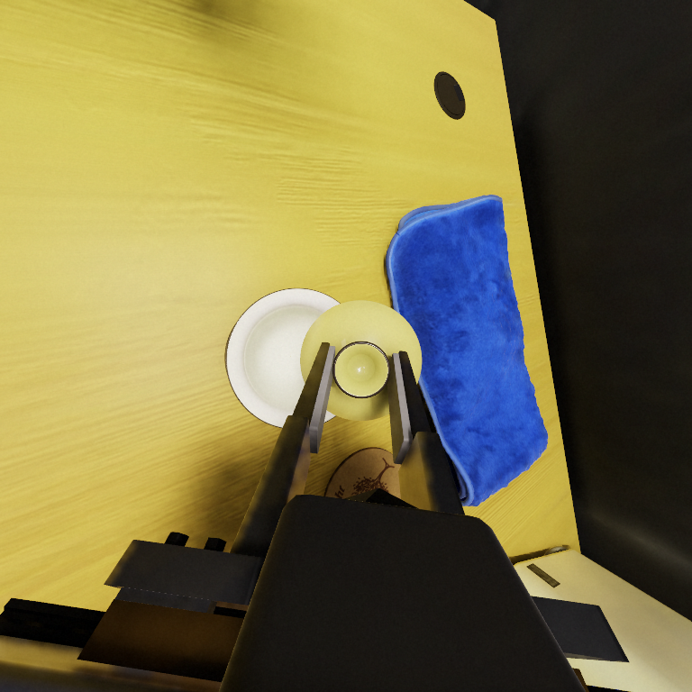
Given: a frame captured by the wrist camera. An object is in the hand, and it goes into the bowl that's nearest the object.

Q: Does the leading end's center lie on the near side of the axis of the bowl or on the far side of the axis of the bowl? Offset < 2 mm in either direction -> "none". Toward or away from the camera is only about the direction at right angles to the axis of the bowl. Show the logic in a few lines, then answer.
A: Leading end at (360, 361), bowl at (305, 358)
Gap along the axis ≈ 18.8 mm
Pushed straight in, it lands at (347, 360)
Its miss has a component of 41.7 px to the far side
Scale that way ≈ 1.4 px/mm
Offset = 41.7 / 1.4 = 29.8 mm
Answer: far side
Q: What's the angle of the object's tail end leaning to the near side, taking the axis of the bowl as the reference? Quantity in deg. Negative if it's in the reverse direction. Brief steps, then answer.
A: Leading end at (360, 361)
30 mm back along its center line: (361, 369)
If it were straight, that would be at (388, 363)
The difference has a component of 23.1 px to the near side
At about 1.71 px/mm, that's 23.1 / 1.71 = 13.5 mm
Its tail end leans asin(13.5 / 30) = 27° that way, so its leading end points to the far side
Answer: 27
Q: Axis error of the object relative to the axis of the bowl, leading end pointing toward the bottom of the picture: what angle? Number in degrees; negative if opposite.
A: -8
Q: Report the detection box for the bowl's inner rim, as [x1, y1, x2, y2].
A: [230, 292, 363, 426]
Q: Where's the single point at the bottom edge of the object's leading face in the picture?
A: (356, 419)
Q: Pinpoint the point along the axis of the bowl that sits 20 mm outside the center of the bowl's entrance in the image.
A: (314, 358)
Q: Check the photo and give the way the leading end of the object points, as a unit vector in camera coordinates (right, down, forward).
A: [0.05, -0.07, 1.00]
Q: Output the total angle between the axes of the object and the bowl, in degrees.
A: 28 degrees
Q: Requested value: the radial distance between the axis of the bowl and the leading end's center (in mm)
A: 29.9 mm
